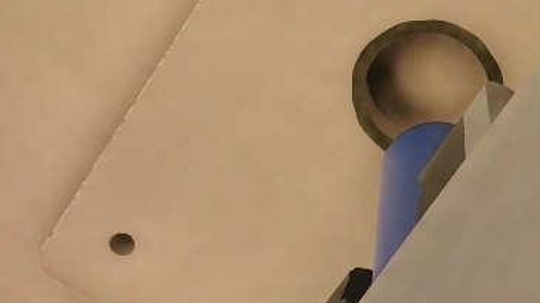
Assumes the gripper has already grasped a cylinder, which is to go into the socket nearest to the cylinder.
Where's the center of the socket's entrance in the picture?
(426, 93)

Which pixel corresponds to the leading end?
(437, 173)

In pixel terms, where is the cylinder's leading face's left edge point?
(380, 172)

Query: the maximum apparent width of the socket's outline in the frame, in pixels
126

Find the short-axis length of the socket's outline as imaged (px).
118

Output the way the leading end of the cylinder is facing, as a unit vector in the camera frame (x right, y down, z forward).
[-0.06, -0.41, 0.91]

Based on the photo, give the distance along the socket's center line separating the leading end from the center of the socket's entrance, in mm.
5.6

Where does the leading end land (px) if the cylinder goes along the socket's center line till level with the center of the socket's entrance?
(437, 158)

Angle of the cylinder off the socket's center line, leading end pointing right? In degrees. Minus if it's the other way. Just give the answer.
-0.7

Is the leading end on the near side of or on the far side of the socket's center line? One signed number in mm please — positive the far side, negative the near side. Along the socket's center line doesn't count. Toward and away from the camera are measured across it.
10.0

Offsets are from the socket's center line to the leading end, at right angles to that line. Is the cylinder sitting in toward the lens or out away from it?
out

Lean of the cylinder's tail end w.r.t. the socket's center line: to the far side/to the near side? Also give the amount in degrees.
0.7° to the far side
